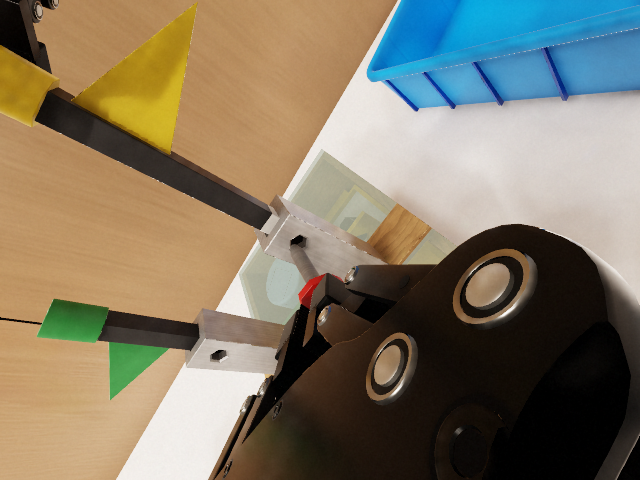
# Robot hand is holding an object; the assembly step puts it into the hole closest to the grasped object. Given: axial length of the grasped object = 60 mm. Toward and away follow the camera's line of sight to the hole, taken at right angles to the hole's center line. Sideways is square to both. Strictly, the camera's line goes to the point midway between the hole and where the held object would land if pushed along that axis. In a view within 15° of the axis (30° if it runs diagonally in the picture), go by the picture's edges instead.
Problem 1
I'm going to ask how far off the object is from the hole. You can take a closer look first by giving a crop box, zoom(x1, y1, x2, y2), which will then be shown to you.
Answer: zoom(230, 210, 330, 310)
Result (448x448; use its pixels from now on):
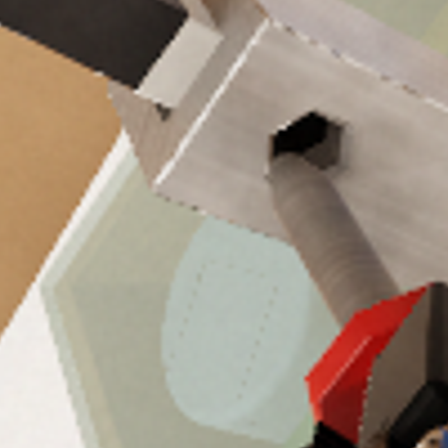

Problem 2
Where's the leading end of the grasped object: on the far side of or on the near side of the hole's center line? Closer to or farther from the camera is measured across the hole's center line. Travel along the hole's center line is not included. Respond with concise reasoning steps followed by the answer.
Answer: Leading end at (284, 165), hole at (309, 152)
Gap along the axis ≈ 1.9 mm
Pushed straight in, it lands at (278, 155)
Its miss has a component of 13.6 px to the near side
Scale that way ≈ 8.26 px/mm
Offset = 13.6 / 8.26 = 1.6 mm
Final answer: Near side

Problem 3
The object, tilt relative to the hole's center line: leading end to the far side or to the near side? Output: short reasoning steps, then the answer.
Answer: Leading end at (284, 165)
20 mm back along its center line: (368, 305)
If it were straight, that would be at (362, 297)
The difference has a component of 10.5 px to the far side
At about 8.58 px/mm, that's 10.5 / 8.58 = 1.2 mm
Its rear end leans asin(1.2 / 20) = 3° that way, so its leading end points to the near side
Final answer: Near side

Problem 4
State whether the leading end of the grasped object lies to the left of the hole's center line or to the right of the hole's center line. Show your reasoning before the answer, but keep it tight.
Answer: Leading end at (284, 165), hole at (309, 152)
Gap along the axis ≈ 1.9 mm
Pushed straight in, it lands at (278, 155)
Its miss has a component of 28.6 px left
Scale that way ≈ 10.57 px/mm
Offset = 28.6 / 10.57 = 2.7 mm
Final answer: Left
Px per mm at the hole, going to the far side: 8.2
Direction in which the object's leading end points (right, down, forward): [-0.41, -0.56, 0.72]
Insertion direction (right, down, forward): [-0.39, -0.52, 0.76]
